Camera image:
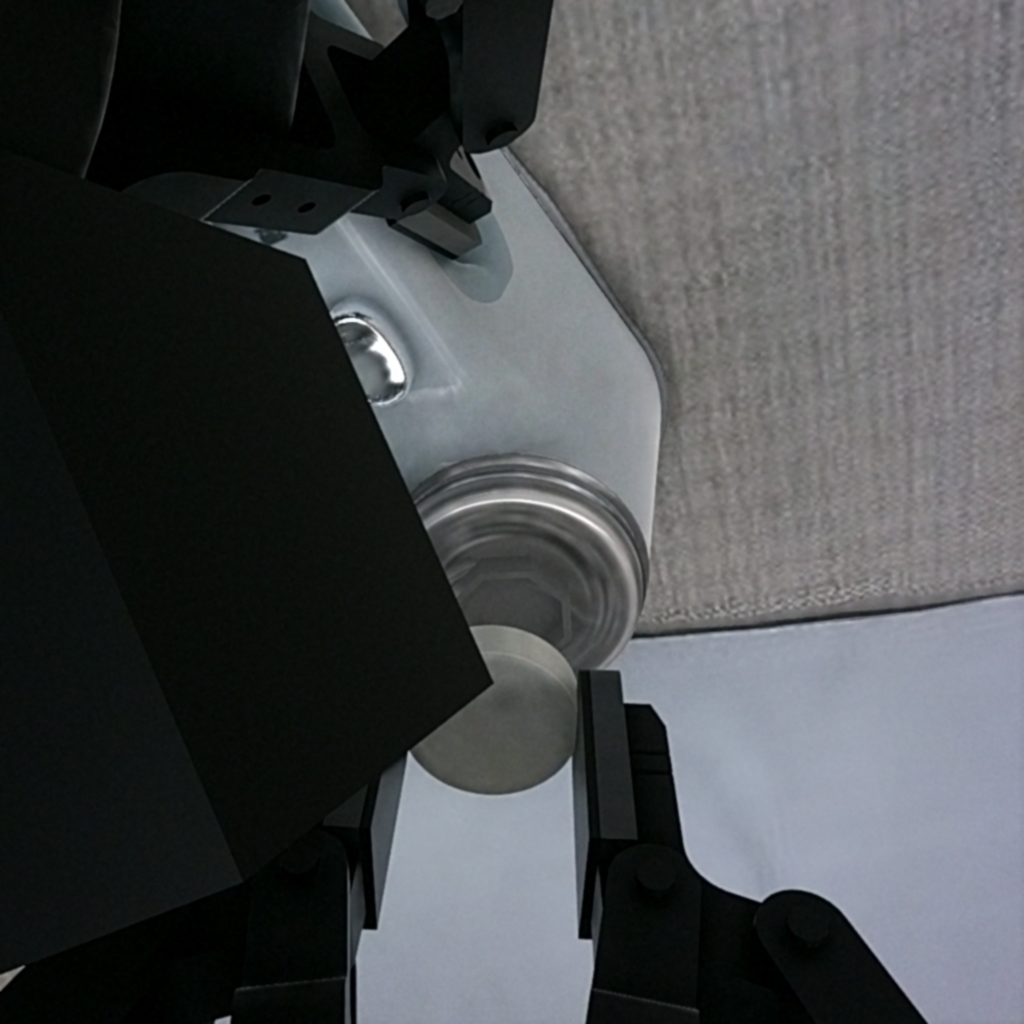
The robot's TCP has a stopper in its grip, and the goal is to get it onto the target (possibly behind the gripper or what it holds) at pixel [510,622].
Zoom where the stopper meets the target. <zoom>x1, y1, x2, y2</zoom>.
<zoom>290, 510, 600, 820</zoom>
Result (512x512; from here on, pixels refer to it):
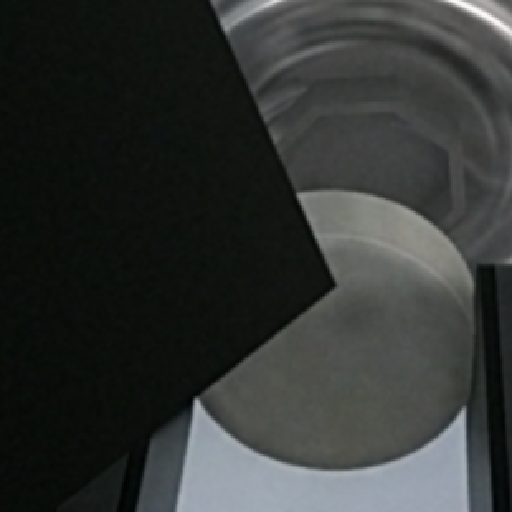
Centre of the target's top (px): (364, 185)
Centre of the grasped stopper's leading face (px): (334, 310)
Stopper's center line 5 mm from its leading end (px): (332, 340)
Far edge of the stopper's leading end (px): (328, 421)
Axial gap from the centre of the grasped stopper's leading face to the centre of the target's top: 2.3 cm
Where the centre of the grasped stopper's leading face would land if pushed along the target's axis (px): (343, 185)
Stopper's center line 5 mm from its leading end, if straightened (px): (332, 342)
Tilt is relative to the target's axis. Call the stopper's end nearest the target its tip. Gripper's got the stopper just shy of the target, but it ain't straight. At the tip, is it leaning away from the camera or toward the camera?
Away
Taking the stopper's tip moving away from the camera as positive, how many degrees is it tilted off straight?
3°
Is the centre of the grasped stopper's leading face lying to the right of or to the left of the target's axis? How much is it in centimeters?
0.2 cm left
